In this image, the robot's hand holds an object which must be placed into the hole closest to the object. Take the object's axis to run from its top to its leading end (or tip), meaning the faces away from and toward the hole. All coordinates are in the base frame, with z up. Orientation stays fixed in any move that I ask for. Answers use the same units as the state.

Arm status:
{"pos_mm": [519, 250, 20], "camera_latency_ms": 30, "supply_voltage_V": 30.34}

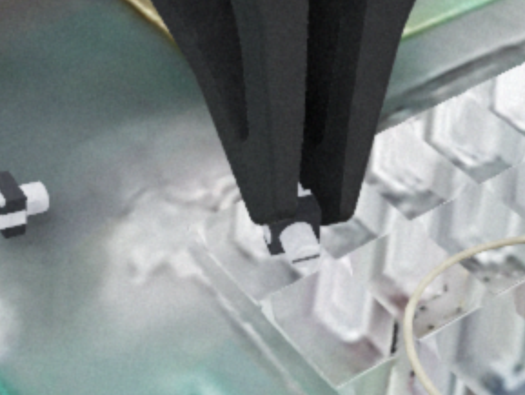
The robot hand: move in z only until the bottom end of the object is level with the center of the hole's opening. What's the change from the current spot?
[0, 0, -2]
